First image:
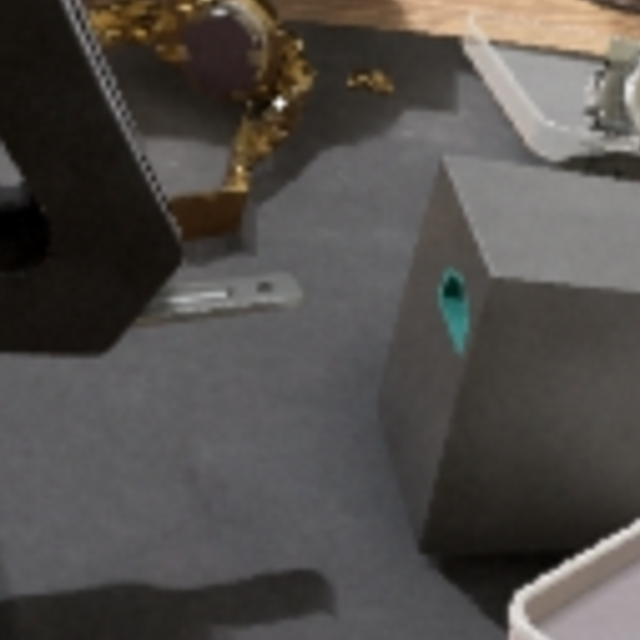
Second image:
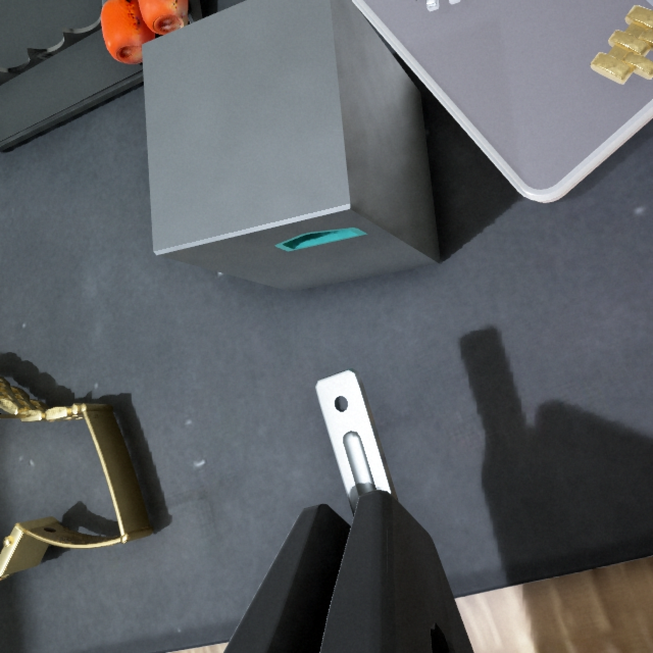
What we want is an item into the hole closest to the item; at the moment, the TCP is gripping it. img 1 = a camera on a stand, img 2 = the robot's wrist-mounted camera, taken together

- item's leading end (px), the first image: (299, 288)
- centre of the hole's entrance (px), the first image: (455, 302)
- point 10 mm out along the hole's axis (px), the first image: (376, 297)
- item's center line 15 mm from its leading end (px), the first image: (173, 303)
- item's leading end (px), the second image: (334, 374)
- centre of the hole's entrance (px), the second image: (316, 238)
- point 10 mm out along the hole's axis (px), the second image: (322, 306)
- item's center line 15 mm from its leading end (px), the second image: (366, 481)
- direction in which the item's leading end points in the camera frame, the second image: [-0.29, -0.95, 0.16]
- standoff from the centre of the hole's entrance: 20 mm
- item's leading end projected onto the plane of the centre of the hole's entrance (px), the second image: (321, 234)
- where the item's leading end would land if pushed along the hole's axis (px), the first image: (460, 299)
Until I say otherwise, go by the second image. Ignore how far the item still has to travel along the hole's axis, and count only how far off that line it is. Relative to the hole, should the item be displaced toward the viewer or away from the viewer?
Away from the viewer
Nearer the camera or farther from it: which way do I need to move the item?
Farther from it.
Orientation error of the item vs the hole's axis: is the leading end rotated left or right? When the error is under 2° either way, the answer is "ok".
left
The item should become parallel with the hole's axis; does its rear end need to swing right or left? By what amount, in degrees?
left, 11°
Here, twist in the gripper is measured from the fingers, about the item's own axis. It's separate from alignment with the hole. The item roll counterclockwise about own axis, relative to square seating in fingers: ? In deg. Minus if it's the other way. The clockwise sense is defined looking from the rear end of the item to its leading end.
6
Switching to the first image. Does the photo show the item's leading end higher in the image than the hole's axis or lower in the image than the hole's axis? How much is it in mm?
0 mm
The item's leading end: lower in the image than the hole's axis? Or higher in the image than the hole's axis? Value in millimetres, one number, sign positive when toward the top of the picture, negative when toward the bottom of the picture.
0
